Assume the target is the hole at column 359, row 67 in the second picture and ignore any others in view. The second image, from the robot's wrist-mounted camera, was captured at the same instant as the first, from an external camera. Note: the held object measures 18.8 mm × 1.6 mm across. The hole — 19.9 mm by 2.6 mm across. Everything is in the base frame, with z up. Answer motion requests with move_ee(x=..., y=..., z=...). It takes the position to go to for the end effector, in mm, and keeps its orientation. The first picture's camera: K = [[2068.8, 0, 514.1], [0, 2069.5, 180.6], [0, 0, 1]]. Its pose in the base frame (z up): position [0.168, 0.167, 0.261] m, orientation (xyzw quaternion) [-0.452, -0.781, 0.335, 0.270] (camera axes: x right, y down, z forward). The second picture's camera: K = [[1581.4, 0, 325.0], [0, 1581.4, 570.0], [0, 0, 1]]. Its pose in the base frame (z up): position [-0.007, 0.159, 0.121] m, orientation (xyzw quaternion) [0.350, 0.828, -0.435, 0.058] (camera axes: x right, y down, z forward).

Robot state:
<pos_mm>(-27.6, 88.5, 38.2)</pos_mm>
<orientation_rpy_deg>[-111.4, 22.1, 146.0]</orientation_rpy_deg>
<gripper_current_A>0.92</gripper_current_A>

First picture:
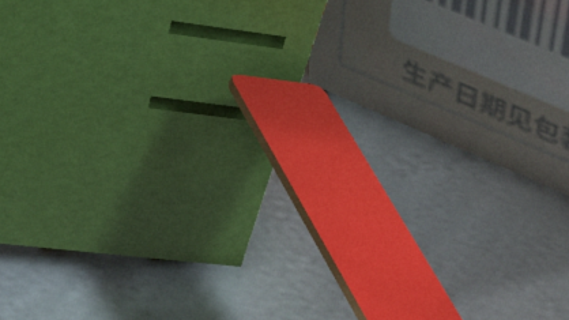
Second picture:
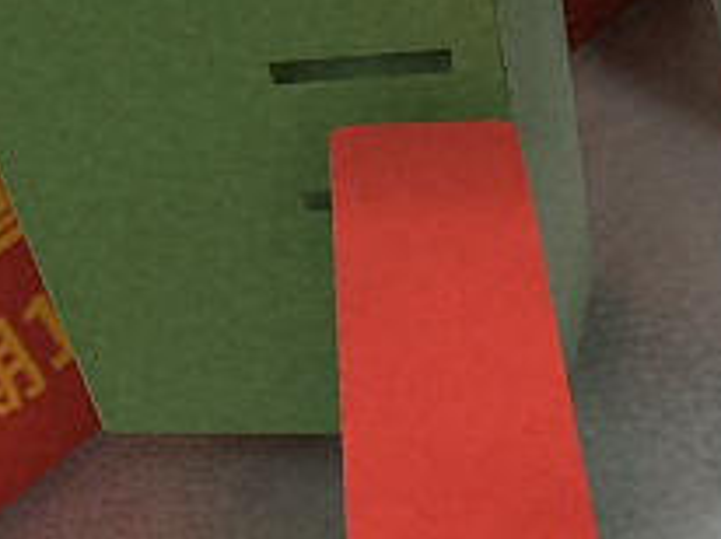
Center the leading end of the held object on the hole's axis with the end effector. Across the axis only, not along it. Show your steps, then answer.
Now at (-27.6, 88.5, 38.2)
Move by (4.5, -5.5, 4.7)
x: -27.6 + 4.5 = -23.1
y: 88.5 - 5.5 = 83.0
z: 38.2 + 4.7 = 42.9
Final answer: move_ee(x=-23.1, y=83.0, z=42.9)
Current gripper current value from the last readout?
0.92 A
